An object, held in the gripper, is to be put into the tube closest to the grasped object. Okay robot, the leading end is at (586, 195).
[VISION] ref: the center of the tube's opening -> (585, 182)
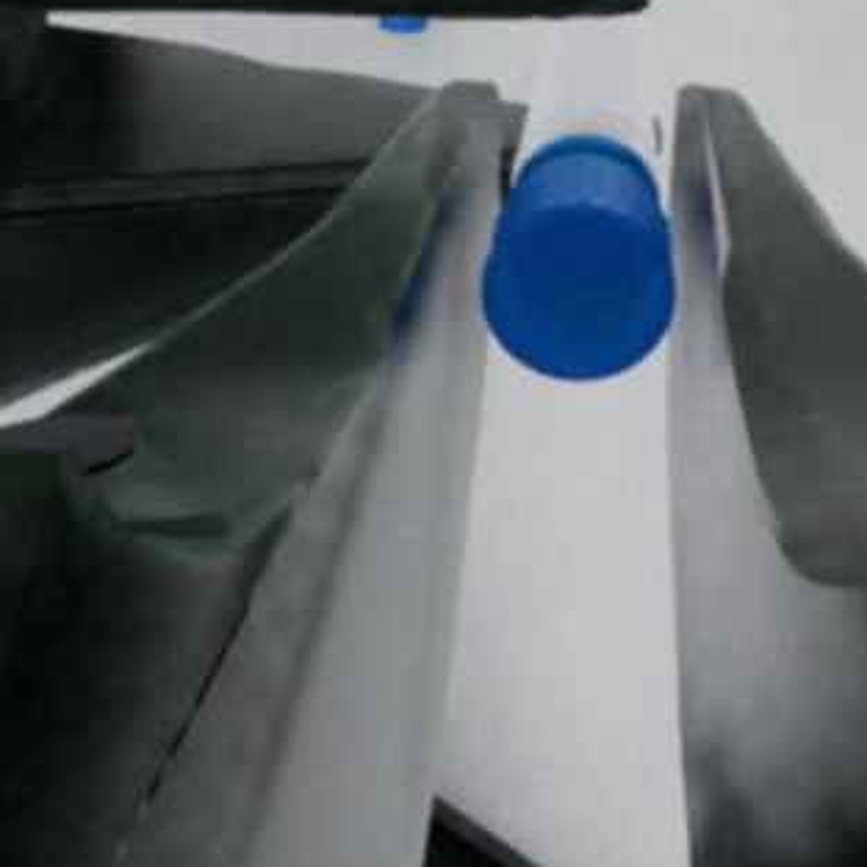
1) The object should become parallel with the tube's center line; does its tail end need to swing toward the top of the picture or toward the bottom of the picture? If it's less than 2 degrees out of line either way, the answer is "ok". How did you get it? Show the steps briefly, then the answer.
Leading end at (586, 195)
10 mm back along its center line: (581, 251)
If it were straight, that would be at (583, 234)
The difference has a component of 18.3 px toward the bottom of the picture
At about 13.97 px/mm, that's 18.3 / 13.97 = 1.3 mm
Its tail end leans asin(1.3 / 10) = 7° that way, so its leading end points toward the top of the picture
So: up
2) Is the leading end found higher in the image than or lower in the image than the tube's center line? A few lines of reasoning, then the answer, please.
Leading end at (586, 195), tube at (585, 182)
Gap along the axis ≈ 13.4 mm
Pushed straight in, it lands at (589, 152)
Its miss has a component of 30.4 px toward the top of the picture
Scale that way ≈ 11.91 px/mm
Offset = 30.4 / 11.91 = 2.6 mm
So: higher
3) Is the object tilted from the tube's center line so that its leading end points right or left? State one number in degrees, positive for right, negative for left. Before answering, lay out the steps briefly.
Leading end at (586, 195)
10 mm back along its center line: (581, 251)
If it were straight, that would be at (583, 234)
The difference has a component of 1.9 px left
At about 14.42 px/mm, that's 1.9 / 14.42 = 0.1 mm
Its tail end leans asin(0.1 / 10) = 1° that way, so its leading end points right
So: 1
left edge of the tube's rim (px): (515, 182)
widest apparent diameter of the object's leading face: 147 px
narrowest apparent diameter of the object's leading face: 135 px
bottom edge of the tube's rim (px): (585, 250)
